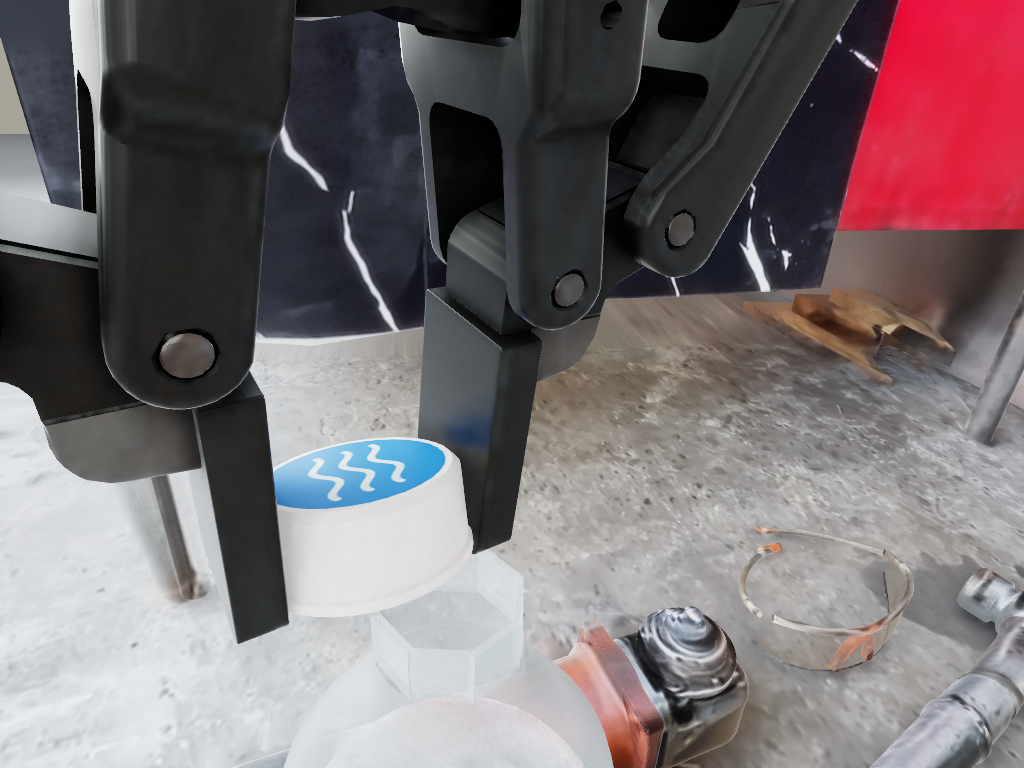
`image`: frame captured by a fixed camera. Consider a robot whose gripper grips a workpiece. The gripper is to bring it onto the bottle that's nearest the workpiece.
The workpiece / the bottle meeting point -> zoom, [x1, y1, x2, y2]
[70, 218, 620, 768]
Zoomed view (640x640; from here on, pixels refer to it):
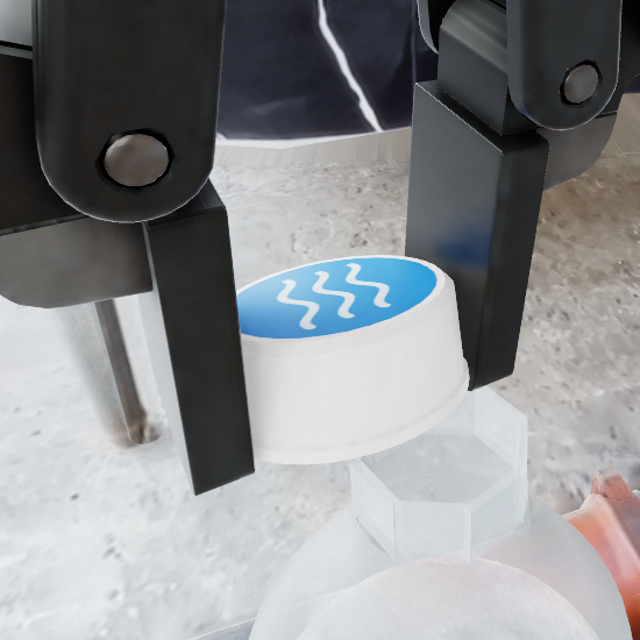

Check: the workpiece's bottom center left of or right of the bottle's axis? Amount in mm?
12.3 mm left

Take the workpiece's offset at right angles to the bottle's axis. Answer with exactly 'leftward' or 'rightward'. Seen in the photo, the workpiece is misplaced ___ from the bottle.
leftward

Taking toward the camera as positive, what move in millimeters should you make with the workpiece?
-1.4 mm

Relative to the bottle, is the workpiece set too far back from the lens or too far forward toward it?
Too far forward toward the lens, 1.4 mm.

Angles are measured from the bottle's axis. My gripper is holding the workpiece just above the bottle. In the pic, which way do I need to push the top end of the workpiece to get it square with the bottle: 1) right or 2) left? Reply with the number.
1

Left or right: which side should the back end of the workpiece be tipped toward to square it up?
Right

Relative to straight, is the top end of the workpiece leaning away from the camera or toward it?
It leans 14.6 degrees away from the camera.

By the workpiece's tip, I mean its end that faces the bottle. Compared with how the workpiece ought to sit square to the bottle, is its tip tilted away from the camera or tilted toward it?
Toward it
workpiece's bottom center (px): (349, 391)
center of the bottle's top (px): (441, 439)
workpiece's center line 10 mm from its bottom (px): (338, 321)
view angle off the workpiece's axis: 62.9 degrees
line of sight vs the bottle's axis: 44.0 degrees
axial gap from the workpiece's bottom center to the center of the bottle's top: 11.4 mm
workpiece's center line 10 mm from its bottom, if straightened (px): (344, 331)
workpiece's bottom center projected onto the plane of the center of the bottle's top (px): (353, 454)
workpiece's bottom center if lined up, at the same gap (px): (441, 377)
